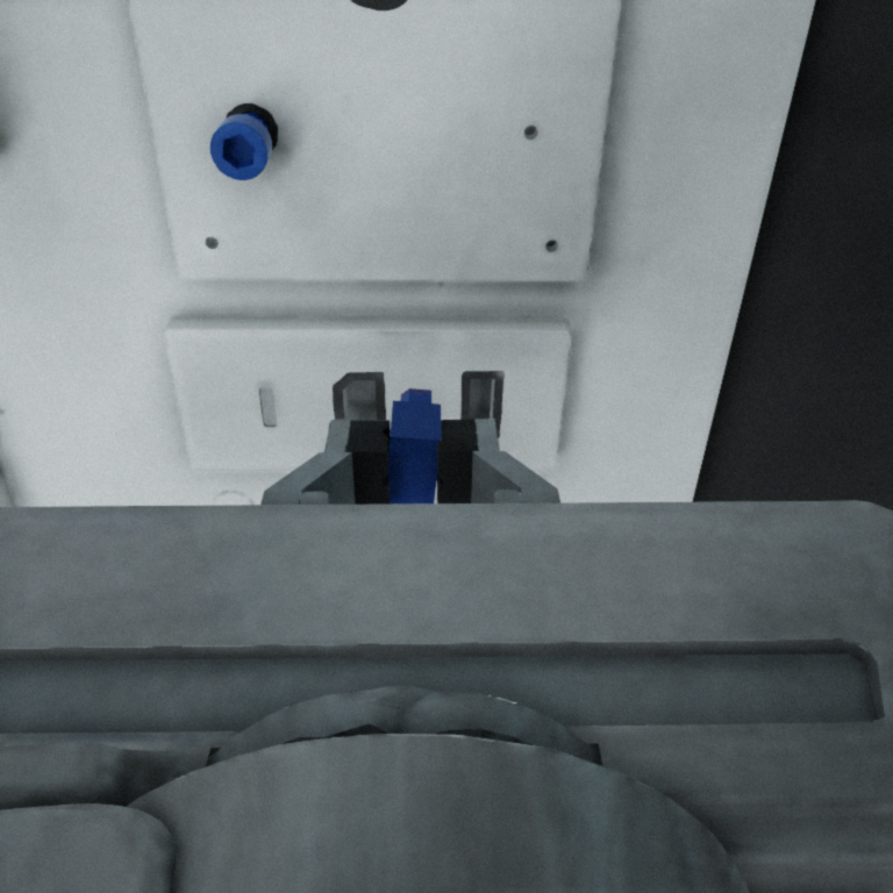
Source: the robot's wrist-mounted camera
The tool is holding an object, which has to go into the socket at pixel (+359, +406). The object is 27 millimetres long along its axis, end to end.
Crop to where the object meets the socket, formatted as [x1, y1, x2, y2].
[300, 240, 560, 500]
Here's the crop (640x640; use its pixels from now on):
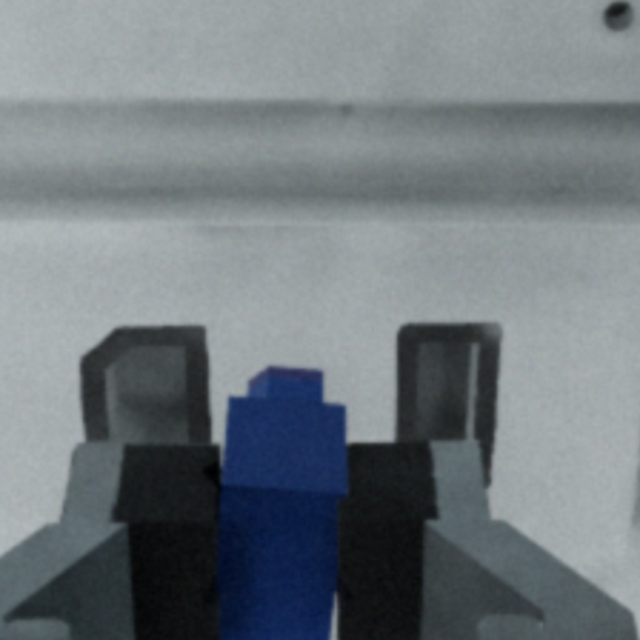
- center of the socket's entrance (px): (146, 410)
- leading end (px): (280, 433)
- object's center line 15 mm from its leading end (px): (278, 511)
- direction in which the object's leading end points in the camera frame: [-0.02, -0.56, 0.83]
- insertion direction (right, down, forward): [-0.02, -0.58, 0.81]
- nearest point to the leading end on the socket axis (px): (133, 531)
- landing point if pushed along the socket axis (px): (281, 317)
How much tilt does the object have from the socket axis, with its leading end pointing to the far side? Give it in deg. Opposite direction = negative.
1
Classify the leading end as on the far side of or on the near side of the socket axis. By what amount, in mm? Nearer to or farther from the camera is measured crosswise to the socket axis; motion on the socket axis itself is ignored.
14.6 mm to the near side
